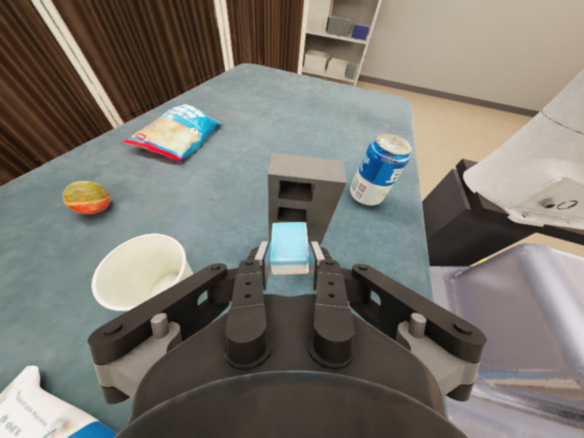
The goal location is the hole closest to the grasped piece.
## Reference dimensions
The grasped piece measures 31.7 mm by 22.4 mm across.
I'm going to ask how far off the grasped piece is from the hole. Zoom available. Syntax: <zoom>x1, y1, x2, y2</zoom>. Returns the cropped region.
<zoom>240, 180, 360, 300</zoom>
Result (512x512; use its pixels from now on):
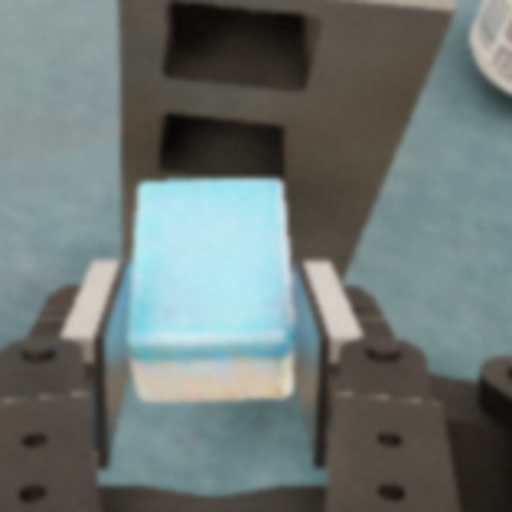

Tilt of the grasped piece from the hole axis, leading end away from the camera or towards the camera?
away

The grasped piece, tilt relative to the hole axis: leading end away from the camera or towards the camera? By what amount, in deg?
7° away

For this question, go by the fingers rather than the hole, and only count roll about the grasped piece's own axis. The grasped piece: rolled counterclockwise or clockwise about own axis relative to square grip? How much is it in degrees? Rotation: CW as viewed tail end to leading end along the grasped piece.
3° counterclockwise

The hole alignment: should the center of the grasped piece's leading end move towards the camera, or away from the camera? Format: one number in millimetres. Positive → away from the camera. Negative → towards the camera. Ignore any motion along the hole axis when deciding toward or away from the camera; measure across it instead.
4.2

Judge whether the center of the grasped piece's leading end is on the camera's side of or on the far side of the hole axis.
camera's side

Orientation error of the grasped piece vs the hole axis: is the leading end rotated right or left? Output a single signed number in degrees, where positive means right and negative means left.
-4

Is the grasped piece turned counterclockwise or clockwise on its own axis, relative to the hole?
counterclockwise

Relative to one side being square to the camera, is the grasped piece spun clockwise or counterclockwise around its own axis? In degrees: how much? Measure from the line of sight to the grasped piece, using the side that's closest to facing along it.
2° counterclockwise

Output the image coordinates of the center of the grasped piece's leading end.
[212, 209]

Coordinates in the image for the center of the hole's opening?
[224, 149]

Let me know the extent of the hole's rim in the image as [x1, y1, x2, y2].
[158, 112, 296, 183]

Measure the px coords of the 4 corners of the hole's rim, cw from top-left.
[161, 112], [296, 126], [282, 183], [158, 170]

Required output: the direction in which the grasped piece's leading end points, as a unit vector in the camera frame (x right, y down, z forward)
[-0.01, -0.71, 0.71]

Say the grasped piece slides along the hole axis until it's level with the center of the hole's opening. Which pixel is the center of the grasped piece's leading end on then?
[218, 138]

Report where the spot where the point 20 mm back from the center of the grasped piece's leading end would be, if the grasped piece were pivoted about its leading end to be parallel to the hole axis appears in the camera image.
[205, 286]
